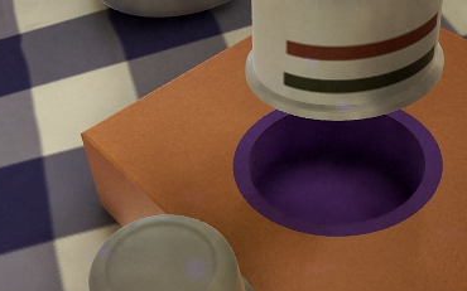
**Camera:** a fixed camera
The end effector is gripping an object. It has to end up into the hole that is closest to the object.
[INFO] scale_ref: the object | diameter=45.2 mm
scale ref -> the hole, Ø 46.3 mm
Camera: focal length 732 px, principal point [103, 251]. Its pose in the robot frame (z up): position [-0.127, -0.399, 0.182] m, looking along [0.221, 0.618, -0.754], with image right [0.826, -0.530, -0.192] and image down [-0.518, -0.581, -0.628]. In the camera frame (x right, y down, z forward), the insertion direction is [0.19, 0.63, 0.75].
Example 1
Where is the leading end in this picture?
[340, 69]

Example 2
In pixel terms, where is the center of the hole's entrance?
[333, 160]

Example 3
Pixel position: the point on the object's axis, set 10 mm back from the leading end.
[342, 32]

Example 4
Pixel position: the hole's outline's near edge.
[329, 223]

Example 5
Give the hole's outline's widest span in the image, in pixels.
177

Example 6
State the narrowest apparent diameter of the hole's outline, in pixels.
119

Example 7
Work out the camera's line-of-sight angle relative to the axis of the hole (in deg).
46

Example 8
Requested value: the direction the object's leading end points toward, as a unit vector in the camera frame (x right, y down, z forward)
[0.18, 0.71, 0.69]

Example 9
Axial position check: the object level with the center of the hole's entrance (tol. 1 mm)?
no

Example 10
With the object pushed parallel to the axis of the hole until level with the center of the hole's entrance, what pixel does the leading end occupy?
[334, 161]

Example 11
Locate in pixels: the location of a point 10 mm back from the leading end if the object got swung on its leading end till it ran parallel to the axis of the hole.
[342, 34]

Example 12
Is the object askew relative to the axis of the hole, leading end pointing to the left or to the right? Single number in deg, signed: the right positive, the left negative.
1

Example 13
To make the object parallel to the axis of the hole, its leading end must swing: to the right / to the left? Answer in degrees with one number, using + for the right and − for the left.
-1

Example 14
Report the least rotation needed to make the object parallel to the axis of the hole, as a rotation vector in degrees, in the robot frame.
[5, -4, 0]

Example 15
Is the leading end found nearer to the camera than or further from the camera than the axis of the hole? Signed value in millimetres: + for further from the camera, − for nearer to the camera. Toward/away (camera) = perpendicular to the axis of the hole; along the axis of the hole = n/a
-0.6

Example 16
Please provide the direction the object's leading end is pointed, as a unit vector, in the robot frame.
[-0.07, -0.08, -0.99]

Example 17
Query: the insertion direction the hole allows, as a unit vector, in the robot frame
[0.00, 0.00, -1.00]

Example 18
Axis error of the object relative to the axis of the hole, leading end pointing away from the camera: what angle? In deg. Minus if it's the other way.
-6
